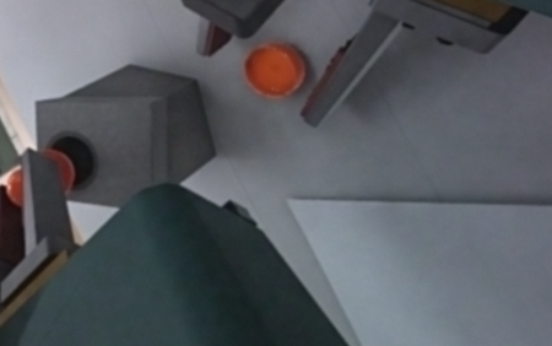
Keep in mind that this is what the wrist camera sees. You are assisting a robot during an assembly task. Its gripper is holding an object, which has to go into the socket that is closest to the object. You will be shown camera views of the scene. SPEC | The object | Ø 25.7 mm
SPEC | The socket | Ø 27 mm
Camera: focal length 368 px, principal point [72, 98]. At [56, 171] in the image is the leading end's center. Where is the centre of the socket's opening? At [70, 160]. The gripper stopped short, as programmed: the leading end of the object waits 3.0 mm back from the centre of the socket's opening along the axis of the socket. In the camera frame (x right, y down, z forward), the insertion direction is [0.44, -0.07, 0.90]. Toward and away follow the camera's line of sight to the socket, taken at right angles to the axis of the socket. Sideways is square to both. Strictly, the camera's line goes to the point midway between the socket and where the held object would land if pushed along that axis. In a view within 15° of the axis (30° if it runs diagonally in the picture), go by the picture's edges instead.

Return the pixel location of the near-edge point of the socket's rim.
[90, 150]
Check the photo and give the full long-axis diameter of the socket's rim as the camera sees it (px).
50
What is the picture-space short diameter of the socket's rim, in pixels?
43
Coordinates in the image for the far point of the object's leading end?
[41, 179]
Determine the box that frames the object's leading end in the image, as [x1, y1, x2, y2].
[39, 151, 74, 191]
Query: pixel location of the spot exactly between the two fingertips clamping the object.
[24, 177]
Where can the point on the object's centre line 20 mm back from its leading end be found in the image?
[37, 180]
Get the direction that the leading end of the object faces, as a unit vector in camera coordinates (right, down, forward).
[0.44, -0.06, 0.90]
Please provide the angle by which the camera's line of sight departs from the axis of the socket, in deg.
29.7
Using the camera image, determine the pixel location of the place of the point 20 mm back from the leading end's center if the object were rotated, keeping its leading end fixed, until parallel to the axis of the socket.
[37, 181]
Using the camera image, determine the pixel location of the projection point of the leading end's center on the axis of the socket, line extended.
[68, 162]
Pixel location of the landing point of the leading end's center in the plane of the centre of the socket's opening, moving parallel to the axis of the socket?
[59, 169]
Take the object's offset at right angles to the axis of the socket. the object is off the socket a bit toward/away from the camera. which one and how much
away, 9.1 mm
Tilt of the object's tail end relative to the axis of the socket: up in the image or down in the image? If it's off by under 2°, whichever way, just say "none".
none
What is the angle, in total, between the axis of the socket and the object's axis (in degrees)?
0.7
